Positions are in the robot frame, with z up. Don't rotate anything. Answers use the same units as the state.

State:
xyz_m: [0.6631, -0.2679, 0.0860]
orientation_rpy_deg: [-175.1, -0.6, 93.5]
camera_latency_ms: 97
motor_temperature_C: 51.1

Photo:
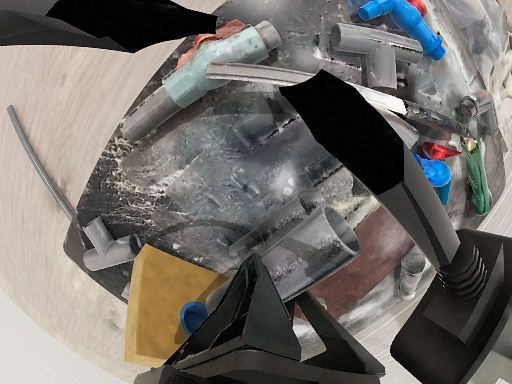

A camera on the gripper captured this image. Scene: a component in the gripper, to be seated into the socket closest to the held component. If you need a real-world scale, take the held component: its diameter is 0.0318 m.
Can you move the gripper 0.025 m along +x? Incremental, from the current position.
[0.0250, 0.0000, 0.0000]
